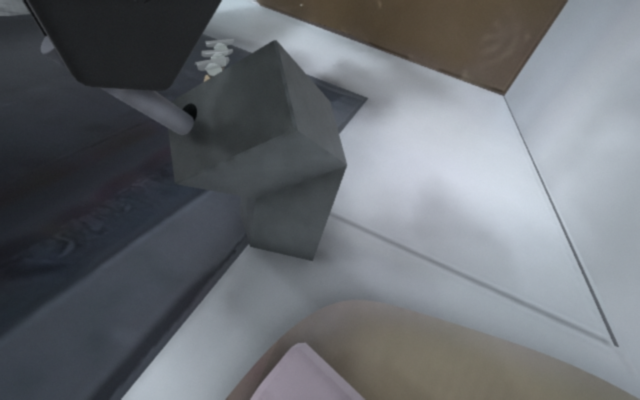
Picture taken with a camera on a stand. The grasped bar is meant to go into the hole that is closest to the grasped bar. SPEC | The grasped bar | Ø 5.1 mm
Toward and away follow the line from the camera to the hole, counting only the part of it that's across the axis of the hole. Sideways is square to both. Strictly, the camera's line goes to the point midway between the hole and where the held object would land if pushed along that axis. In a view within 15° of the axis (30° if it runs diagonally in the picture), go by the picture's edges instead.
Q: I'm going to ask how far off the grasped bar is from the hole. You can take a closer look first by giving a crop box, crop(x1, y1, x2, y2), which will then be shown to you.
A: crop(90, 50, 230, 190)
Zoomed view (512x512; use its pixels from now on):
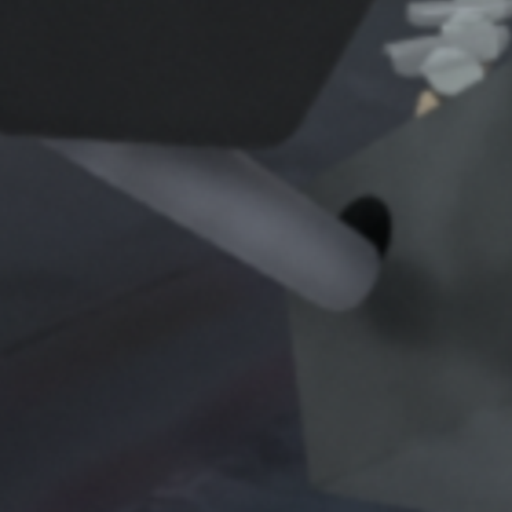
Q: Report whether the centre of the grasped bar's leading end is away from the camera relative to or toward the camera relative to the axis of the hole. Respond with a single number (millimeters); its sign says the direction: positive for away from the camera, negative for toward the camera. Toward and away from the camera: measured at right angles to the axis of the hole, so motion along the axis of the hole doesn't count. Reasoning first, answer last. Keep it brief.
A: Leading end at (350, 276), hole at (360, 236)
Gap along the axis ≈ 2.1 mm
Pushed straight in, it lands at (377, 287)
Its miss has a component of 34.1 px toward the camera
Scale that way ≈ 10.23 px/mm
Offset = 34.1 / 10.23 = 3.3 mm
Answer: -3.3
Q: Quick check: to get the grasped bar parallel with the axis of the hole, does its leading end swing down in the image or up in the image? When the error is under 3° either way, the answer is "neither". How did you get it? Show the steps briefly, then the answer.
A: Leading end at (350, 276)
10 mm back along its center line: (212, 188)
If it were straight, that would be at (202, 215)
The difference has a component of 28.3 px up in the image
At about 17.75 px/mm, that's 28.3 / 17.75 = 1.6 mm
Its tail end leans asin(1.6 / 10) = 9° that way, so its leading end points down in the image
Answer: up
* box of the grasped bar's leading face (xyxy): [319, 241, 381, 312]
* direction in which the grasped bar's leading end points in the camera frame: [0.35, 0.26, 0.90]
